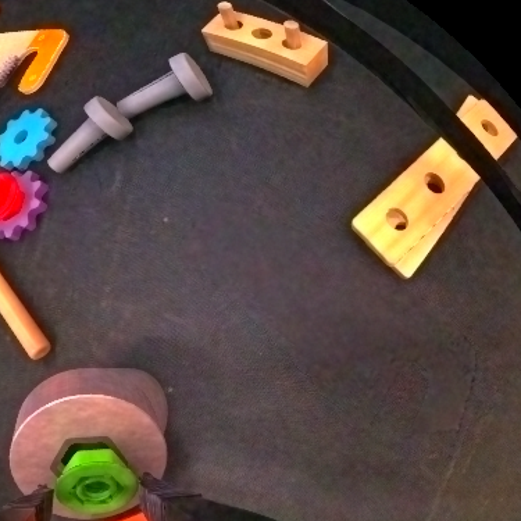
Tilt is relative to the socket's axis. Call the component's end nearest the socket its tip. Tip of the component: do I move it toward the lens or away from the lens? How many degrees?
Away from the lens, 10.6°
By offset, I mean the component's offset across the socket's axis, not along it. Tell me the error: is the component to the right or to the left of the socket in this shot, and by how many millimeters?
To the right, 2.4 millimeters
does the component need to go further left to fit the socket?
yes
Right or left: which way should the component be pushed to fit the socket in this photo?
It should be pushed to the left.
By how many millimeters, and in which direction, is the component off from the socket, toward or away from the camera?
2.0 mm toward the camera
